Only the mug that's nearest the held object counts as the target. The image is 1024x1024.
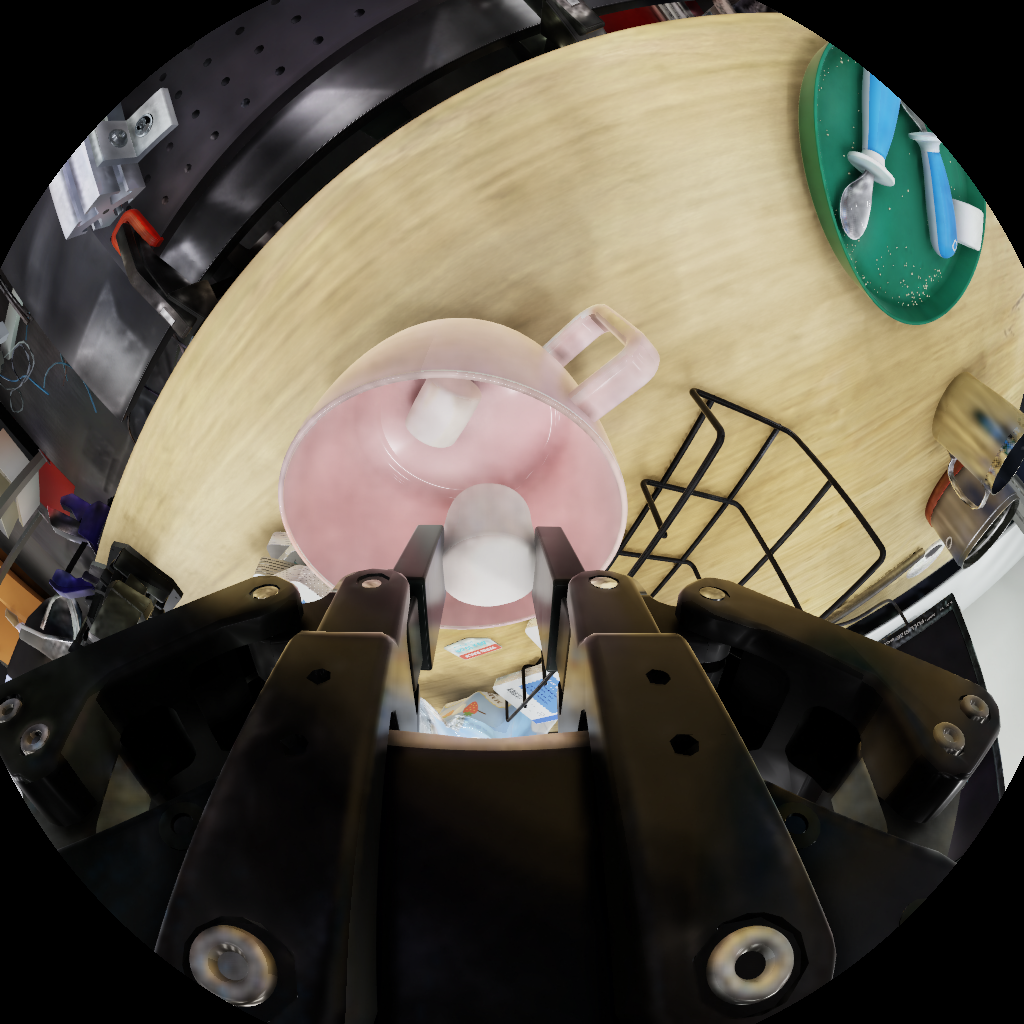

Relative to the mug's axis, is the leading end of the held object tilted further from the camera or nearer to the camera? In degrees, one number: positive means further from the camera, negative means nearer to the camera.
12

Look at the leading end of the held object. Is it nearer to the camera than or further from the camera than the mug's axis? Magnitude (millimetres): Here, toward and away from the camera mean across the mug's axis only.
nearer, 12.2 mm
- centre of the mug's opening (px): (449, 533)
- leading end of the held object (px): (487, 516)
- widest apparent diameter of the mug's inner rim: 334 px
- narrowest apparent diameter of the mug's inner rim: 246 px
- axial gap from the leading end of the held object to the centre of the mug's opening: 2.9 mm
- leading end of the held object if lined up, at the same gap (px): (449, 539)
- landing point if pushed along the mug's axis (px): (487, 510)
